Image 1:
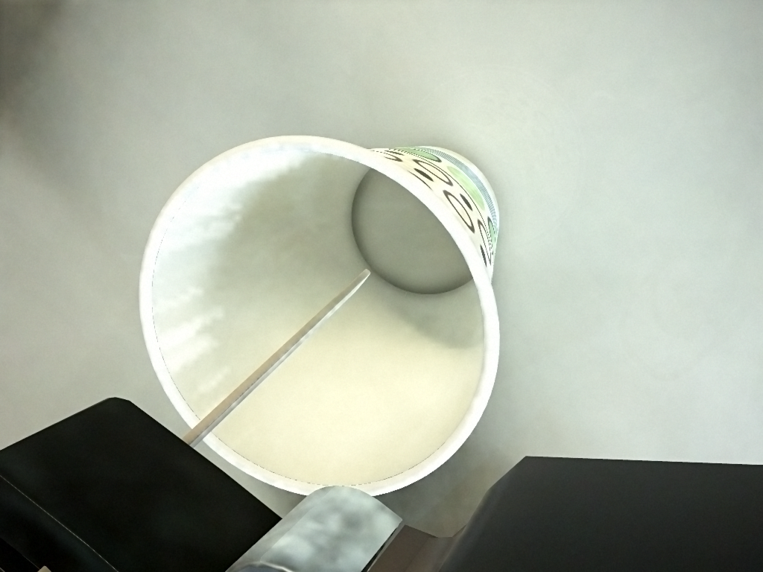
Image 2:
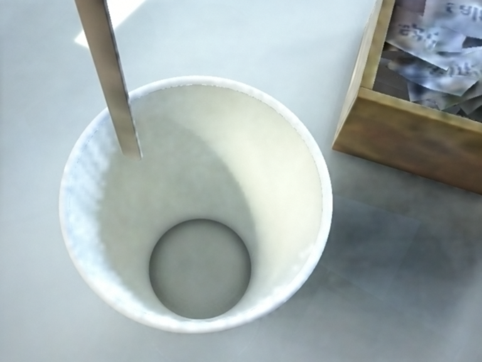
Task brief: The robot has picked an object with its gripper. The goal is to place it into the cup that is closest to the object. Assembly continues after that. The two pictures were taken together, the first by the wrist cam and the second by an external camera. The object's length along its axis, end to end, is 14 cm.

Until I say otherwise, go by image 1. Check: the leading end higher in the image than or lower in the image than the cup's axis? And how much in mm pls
higher, 15.5 mm

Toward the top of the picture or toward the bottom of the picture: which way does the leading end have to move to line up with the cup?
down

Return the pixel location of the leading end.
(363, 277)

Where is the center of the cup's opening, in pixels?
(306, 329)

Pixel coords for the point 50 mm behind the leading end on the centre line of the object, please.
(267, 367)

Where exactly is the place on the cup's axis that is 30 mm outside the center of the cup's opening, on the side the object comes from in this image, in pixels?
(251, 380)

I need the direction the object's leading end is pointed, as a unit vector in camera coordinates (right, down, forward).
[0.29, -0.30, 0.91]

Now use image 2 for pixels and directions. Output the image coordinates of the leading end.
(133, 158)

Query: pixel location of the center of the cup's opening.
(197, 192)

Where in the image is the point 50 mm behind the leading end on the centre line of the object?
(109, 70)

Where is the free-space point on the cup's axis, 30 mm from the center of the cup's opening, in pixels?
(196, 153)

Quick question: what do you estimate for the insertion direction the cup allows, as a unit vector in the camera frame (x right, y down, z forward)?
[-0.06, 0.37, 0.93]

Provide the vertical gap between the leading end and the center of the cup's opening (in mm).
6.1 mm

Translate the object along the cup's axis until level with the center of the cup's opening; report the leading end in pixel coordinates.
(135, 165)

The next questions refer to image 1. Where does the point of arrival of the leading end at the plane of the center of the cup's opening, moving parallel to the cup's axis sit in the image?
(372, 269)
